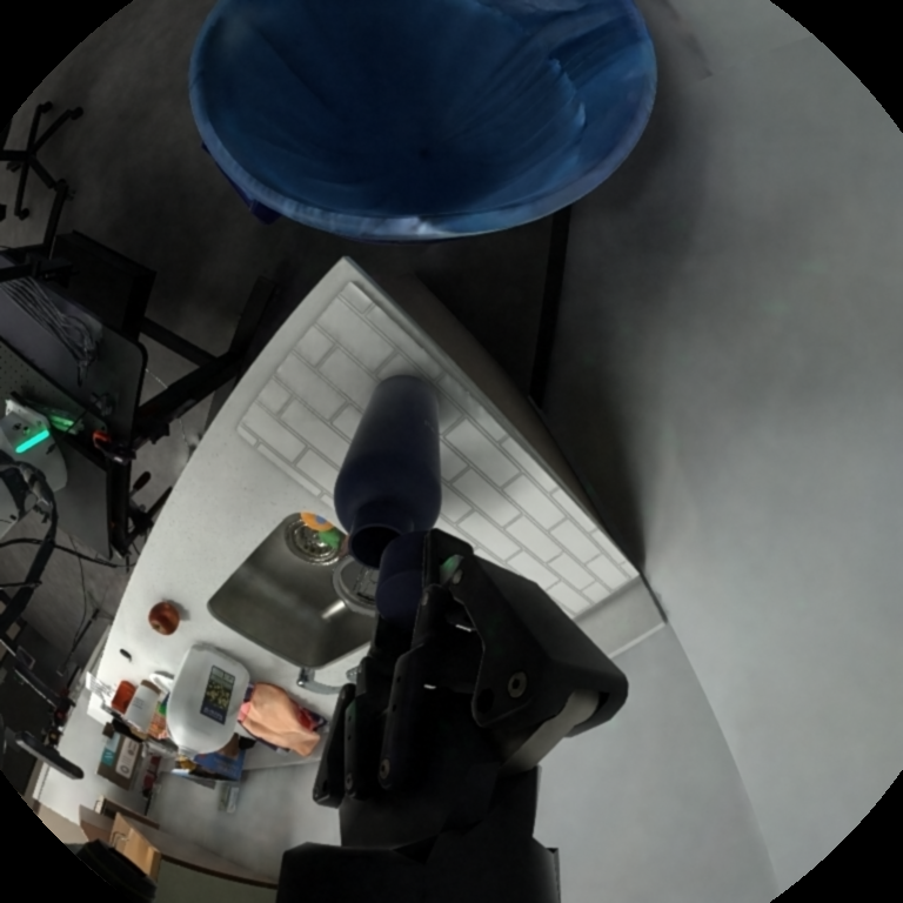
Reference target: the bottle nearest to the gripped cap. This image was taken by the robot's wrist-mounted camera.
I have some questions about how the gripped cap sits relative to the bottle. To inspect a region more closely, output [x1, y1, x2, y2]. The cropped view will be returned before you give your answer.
[290, 400, 520, 630]
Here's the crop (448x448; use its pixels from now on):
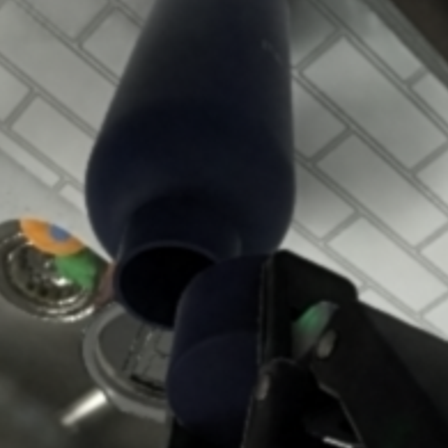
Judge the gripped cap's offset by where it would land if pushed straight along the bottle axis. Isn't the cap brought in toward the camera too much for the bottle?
Yes
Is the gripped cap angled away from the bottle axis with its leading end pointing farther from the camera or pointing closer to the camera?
farther
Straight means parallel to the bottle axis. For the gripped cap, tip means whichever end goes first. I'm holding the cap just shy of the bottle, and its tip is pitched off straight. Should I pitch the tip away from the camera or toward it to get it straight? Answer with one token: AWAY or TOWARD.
TOWARD
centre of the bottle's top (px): [174, 289]
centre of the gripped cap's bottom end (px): [262, 319]
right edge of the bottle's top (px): [238, 295]
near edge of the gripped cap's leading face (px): [271, 252]
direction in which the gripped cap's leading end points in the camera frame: [-0.03, -0.42, 0.91]
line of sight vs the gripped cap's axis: 42°
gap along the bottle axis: 25.6 mm
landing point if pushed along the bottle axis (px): [263, 253]
